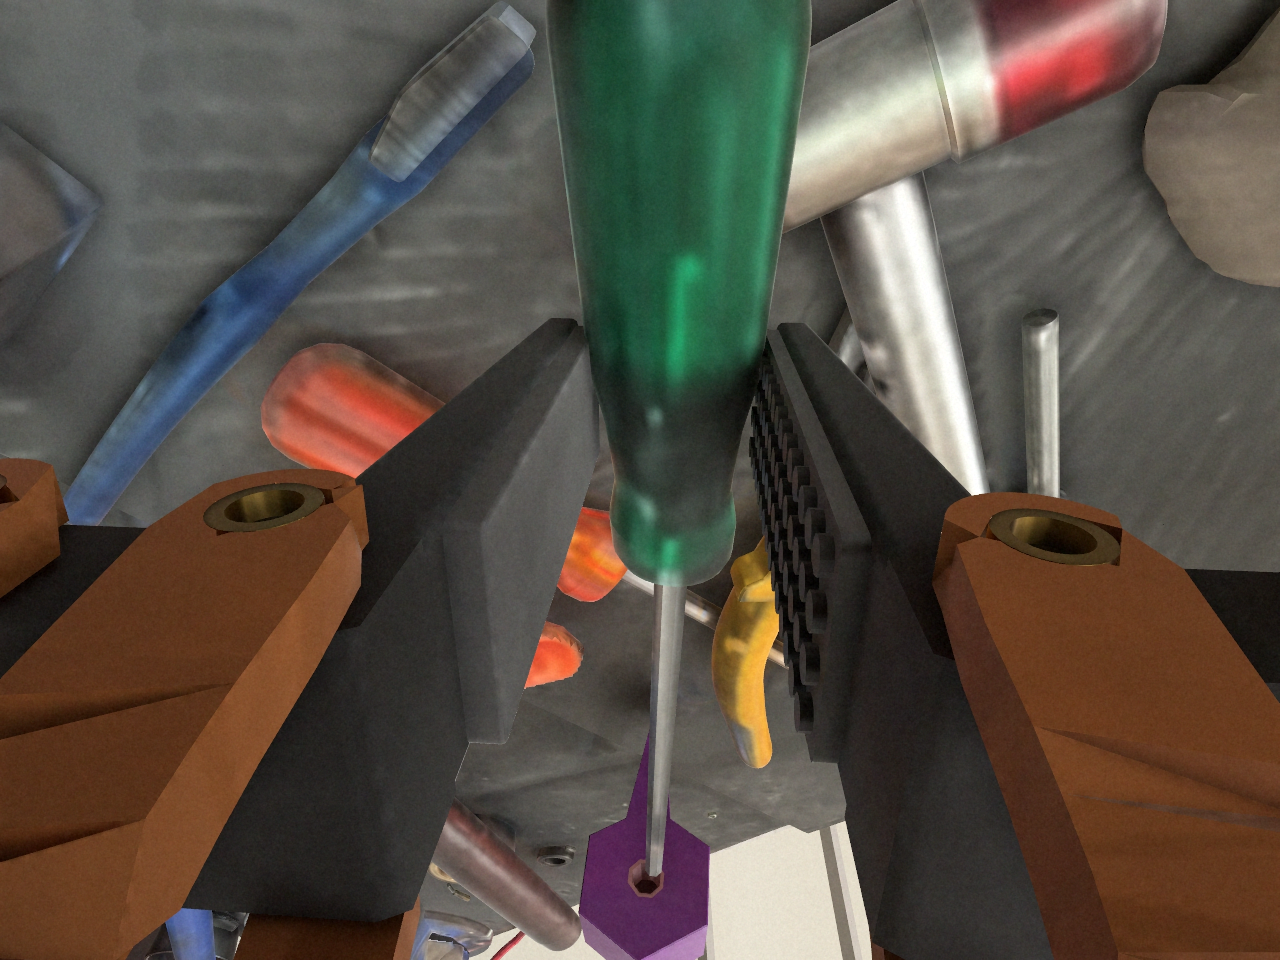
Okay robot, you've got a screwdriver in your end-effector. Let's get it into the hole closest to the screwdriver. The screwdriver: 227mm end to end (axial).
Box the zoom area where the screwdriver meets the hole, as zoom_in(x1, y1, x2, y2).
zoom_in(560, 820, 700, 960)
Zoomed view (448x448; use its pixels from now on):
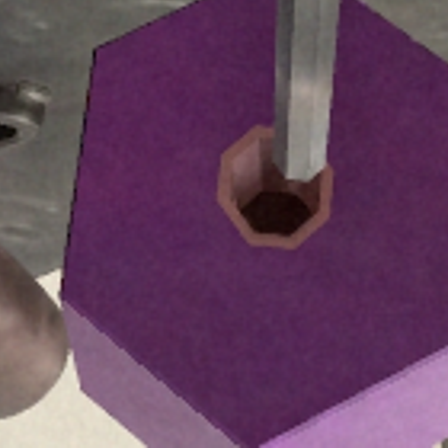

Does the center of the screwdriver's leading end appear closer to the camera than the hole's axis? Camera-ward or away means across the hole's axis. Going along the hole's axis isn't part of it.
Yes

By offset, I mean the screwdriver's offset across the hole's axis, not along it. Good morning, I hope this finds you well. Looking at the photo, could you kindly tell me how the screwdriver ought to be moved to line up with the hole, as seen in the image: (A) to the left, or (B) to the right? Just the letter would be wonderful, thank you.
A

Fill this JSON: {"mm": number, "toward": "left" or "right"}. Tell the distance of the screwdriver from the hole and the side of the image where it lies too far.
{"mm": 2, "toward": "right"}

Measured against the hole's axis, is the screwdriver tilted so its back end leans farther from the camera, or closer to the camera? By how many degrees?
Farther, 3°
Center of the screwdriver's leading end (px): (299, 156)
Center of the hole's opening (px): (275, 185)
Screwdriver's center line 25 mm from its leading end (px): (301, 32)
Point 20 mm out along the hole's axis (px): (272, 111)
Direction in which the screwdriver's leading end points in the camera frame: [0.01, 0.77, 0.64]
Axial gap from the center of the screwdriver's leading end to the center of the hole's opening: 22 mm
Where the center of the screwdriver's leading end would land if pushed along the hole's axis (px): (300, 237)
